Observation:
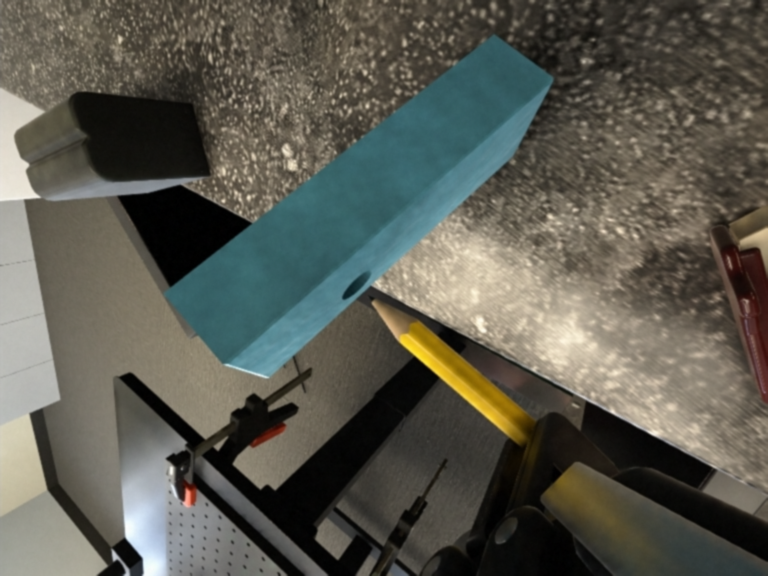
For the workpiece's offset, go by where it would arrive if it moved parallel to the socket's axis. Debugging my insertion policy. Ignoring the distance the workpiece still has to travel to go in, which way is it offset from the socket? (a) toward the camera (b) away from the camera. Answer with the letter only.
a
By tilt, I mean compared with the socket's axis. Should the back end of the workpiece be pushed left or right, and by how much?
Left, 4.5°
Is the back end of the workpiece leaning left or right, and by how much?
Right, 4.5°
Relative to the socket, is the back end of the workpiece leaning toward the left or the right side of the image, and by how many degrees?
Toward the right side, 4.5 degrees
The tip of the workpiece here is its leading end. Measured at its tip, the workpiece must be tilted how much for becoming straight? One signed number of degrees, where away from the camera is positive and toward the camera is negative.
+7.2°
